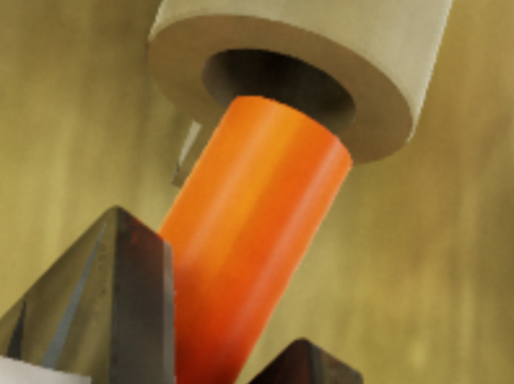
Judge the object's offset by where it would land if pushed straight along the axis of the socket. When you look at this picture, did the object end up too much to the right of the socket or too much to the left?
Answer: right
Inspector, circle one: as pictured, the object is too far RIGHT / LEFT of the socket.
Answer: Right
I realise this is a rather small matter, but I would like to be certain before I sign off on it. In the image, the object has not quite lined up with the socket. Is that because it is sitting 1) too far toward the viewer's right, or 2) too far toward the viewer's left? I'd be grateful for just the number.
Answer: 1
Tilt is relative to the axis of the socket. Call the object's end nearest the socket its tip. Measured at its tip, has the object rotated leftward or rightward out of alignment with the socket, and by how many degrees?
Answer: Rightward, 10°
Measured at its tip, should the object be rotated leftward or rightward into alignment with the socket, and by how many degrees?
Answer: Leftward, 10°
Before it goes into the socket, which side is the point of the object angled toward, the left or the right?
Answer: It's angled toward the right.
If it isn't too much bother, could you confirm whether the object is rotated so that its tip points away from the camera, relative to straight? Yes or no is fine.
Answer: No
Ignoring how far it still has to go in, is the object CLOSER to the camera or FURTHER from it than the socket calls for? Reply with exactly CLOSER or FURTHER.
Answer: CLOSER
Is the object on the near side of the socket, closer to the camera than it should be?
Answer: Yes
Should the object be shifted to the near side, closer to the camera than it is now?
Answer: No
